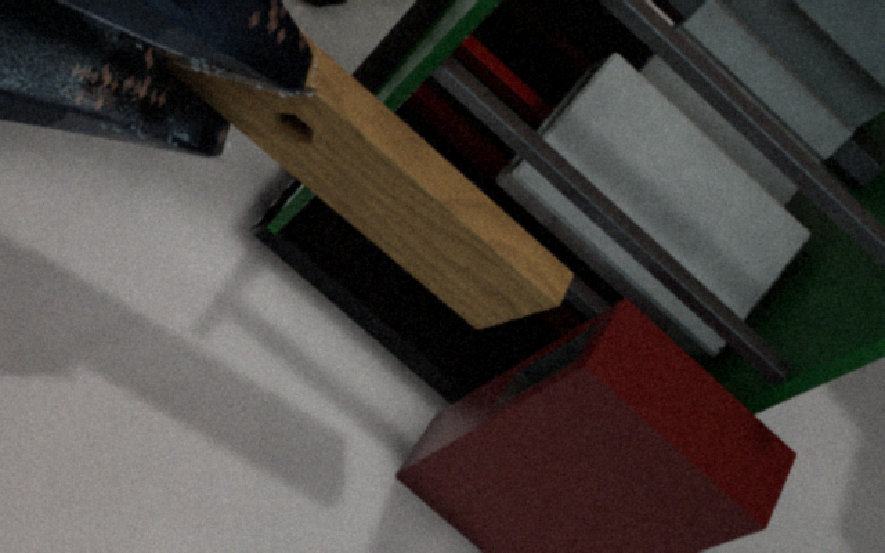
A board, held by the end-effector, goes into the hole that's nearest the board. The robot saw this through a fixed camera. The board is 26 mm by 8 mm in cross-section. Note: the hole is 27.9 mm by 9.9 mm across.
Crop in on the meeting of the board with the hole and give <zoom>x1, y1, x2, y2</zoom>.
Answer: <zoom>230, 0, 740, 510</zoom>
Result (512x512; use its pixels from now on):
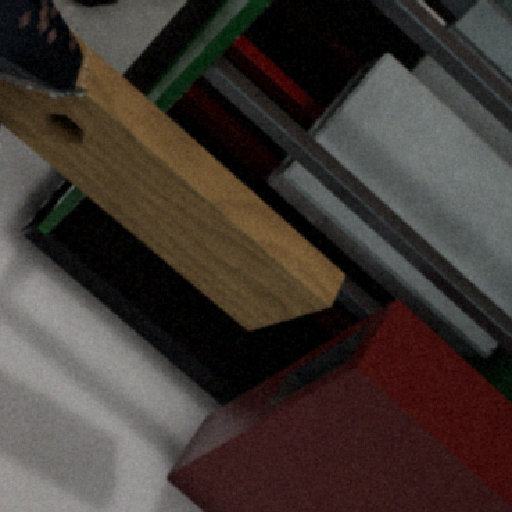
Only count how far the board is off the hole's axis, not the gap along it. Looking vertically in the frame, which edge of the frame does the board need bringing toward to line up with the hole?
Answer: The bottom edge
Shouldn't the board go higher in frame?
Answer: No
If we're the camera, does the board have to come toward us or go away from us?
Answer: away from us
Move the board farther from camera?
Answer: Yes
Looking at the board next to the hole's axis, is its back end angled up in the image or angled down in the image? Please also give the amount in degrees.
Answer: 1 deg down
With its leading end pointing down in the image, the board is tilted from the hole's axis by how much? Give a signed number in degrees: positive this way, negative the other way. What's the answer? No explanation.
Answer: -1
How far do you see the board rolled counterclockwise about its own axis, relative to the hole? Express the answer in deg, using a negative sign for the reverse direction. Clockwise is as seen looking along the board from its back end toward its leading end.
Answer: -6
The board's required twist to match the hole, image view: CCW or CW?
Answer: CCW
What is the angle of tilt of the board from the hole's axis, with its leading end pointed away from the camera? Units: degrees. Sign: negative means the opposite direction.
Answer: 12
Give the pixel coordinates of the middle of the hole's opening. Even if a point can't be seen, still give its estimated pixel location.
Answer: (316, 368)
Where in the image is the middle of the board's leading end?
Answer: (296, 305)
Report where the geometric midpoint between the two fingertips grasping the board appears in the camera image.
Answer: (34, 90)
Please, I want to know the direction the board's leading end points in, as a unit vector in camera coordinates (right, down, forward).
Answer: [0.72, 0.61, 0.34]
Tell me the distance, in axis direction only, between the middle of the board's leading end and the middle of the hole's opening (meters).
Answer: 0.0137
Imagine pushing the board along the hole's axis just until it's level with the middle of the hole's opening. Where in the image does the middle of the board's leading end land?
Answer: (349, 352)
